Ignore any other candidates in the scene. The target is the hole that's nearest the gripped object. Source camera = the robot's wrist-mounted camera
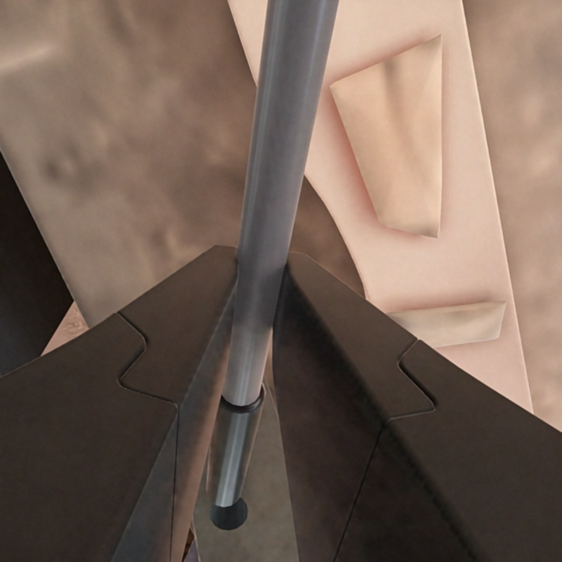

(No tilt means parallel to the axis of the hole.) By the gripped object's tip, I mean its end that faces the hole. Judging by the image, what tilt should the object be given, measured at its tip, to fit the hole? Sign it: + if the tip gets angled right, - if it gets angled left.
6°

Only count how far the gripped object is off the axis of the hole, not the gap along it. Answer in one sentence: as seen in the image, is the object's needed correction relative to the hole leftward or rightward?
Its needed correction is rightward.

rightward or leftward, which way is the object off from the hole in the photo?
leftward

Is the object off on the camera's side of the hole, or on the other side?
the camera's side

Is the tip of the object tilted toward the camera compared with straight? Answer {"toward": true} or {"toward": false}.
{"toward": false}

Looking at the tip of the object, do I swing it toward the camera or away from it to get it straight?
Toward
